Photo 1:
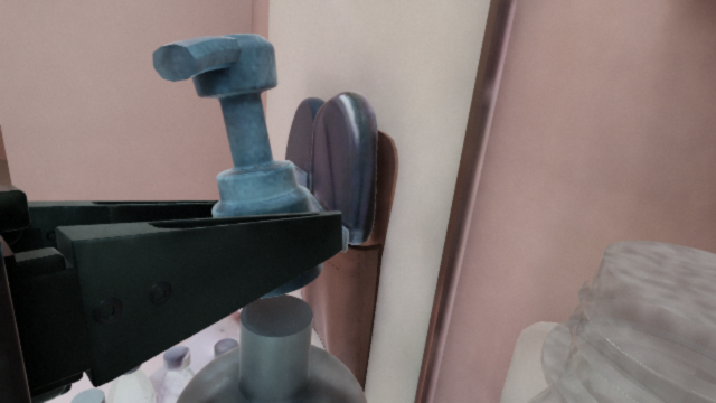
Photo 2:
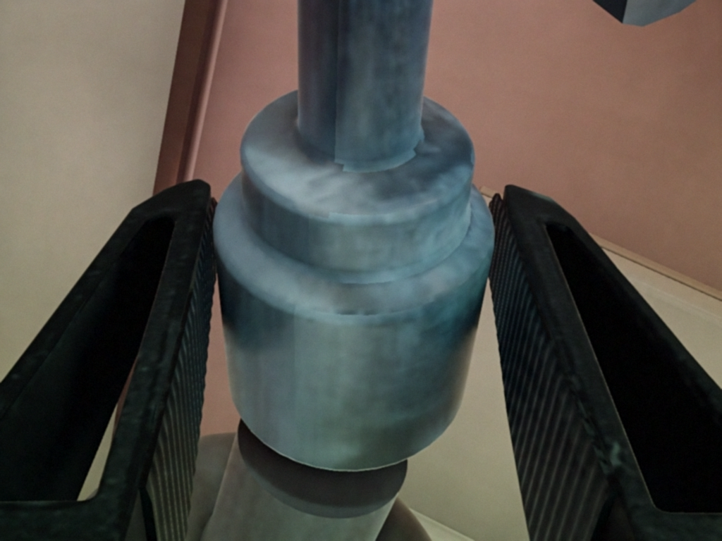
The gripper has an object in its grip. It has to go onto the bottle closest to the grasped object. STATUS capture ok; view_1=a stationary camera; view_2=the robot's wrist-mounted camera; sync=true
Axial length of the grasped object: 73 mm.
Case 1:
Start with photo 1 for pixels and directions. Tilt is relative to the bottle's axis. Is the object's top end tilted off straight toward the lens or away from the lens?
Away from the lens, 8 degrees.

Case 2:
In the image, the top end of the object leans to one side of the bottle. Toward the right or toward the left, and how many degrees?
Toward the left, 13°

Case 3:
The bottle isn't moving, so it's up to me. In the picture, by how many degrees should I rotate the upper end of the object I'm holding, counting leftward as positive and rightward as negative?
-13°
